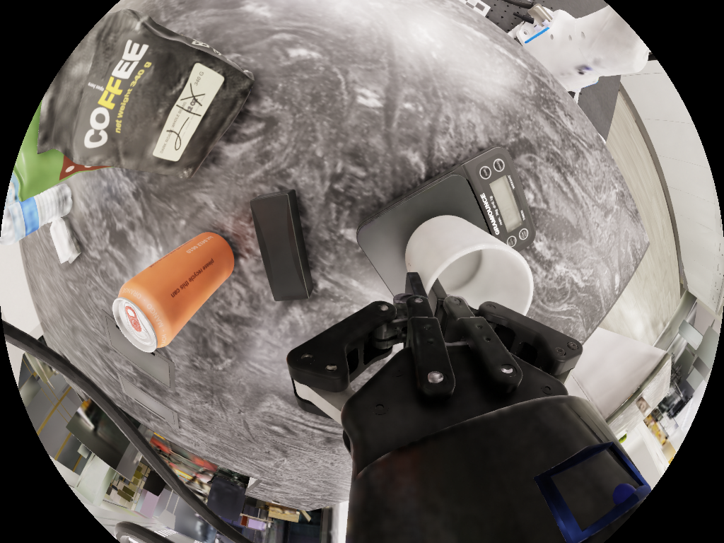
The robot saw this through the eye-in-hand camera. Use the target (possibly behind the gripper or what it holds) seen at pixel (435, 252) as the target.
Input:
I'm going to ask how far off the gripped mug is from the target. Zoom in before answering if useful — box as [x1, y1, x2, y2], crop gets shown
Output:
[310, 140, 550, 380]
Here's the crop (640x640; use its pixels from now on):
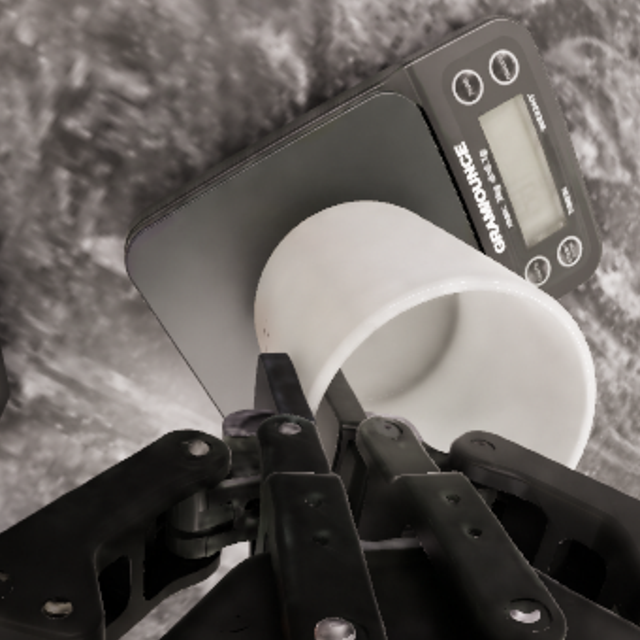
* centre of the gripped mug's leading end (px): [360, 307]
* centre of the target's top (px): [335, 301]
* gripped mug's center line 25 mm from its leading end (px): [379, 332]
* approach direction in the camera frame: [0.00, -0.43, 0.90]
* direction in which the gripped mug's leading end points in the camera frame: [0.05, -0.39, 0.92]
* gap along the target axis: 17.9 mm
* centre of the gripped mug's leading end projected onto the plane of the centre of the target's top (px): [346, 290]
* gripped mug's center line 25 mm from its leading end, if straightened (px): [382, 335]
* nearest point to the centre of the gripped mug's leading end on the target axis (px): [348, 319]
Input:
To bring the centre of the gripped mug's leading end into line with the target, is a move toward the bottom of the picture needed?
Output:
yes
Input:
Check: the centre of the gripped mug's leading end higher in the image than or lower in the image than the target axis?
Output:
higher
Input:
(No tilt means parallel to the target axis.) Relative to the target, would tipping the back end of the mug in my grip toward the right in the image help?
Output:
Yes
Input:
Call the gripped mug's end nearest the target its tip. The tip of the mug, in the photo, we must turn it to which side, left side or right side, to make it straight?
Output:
left
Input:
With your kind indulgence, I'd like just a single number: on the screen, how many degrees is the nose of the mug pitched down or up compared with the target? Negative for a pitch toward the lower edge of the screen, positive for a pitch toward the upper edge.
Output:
-2°
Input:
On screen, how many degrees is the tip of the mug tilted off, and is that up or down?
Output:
2°, down
